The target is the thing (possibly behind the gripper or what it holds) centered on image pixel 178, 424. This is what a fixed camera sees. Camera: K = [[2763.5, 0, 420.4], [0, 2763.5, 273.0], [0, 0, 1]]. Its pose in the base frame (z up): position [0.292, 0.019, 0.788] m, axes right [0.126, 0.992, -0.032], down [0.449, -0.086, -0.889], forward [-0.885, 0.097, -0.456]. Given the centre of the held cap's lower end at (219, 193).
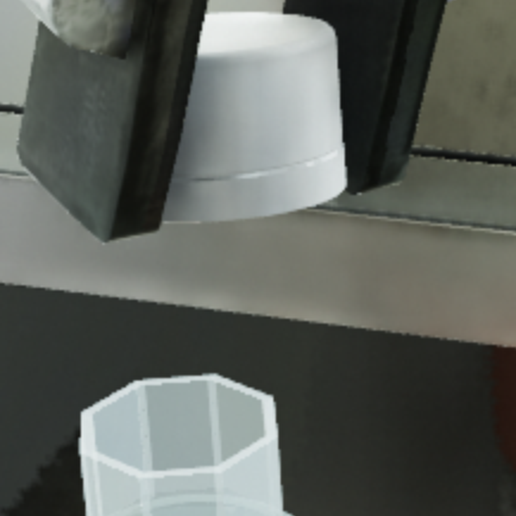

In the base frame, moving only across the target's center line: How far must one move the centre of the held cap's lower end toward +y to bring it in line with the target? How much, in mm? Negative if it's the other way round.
-7
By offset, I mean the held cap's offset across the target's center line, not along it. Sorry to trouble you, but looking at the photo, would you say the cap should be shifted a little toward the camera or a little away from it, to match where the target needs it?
toward
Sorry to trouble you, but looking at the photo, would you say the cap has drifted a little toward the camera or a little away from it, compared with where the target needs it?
away
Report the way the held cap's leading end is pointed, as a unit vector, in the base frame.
[0.22, -0.01, -0.98]
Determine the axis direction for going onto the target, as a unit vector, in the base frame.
[0.00, 0.00, -1.00]
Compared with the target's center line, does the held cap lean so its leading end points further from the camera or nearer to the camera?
nearer
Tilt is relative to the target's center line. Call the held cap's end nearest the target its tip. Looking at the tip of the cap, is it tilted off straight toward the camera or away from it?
Toward
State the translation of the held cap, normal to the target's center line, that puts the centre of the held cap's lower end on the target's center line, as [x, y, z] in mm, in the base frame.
[10.4, -7.4, 0.0]
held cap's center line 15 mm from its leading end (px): (211, 73)
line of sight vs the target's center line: 60°
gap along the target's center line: 26 mm
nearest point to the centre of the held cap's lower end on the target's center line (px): (162, 235)
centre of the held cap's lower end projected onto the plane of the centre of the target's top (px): (233, 378)
